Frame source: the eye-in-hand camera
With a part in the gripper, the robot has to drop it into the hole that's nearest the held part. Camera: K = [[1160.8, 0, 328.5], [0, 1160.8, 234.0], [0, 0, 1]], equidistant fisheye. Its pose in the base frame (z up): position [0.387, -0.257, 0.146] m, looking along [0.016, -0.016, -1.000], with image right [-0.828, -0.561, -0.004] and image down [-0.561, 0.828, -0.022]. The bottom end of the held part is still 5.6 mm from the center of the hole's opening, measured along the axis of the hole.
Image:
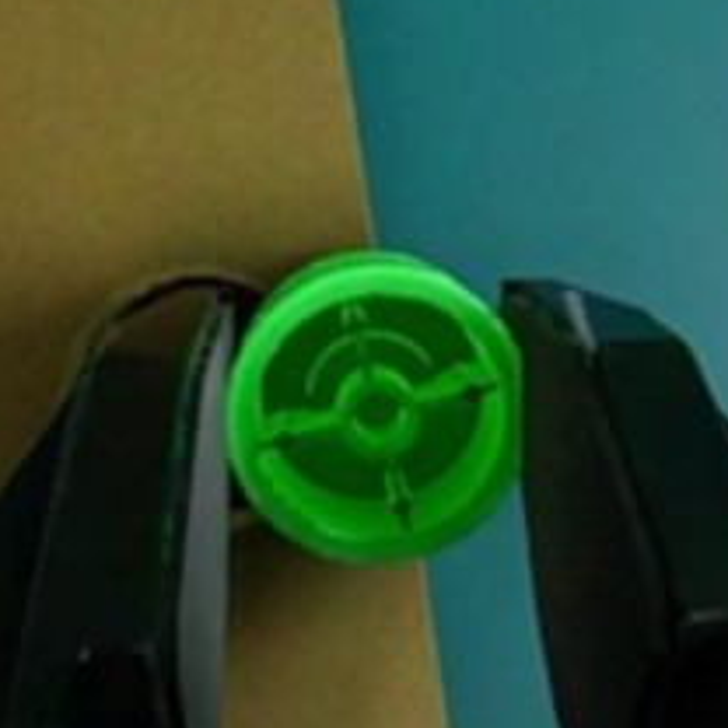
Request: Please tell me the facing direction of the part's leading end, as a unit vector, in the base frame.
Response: [0.06, -0.06, -1.00]
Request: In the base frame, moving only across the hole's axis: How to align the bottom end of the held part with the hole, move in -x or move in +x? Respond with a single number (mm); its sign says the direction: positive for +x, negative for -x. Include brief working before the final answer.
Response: Move right ≈ -17.7 mm, along [-0.83, -0.56, 0.00]
Move down in the image ≈ 3.0 mm, along [-0.56, 0.83, 0.00]
x: -17.7 × -0.83 + 3.0 × -0.56 = 13.0 mm
=> +13.0
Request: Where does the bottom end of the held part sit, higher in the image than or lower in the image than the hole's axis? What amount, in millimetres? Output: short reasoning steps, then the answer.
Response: Leading end at (370, 384), hole at (198, 406)
Gap along the axis ≈ 5.6 mm
Pushed straight in, it lands at (368, 379)
Its miss has a component of 28.4 px up in the image
Scale that way ≈ 9.58 px/mm
Offset = 28.4 / 9.58 = 3.0 mm
=> higher, 3.0 mm
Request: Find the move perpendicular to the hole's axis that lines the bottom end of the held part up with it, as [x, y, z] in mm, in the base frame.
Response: [13.0, 12.4, 0.0]
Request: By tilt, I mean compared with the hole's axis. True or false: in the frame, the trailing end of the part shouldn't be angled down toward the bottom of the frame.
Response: True
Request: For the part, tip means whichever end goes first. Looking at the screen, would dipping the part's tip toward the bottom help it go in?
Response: Yes
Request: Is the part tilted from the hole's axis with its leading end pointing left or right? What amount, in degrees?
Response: left, 1 deg
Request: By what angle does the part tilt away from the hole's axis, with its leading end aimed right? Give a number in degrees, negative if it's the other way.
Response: -1
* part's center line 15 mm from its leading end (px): (379, 417)
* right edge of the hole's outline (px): (329, 407)
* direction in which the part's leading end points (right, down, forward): [-0.02, -0.06, 1.00]
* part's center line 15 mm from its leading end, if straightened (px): (375, 403)
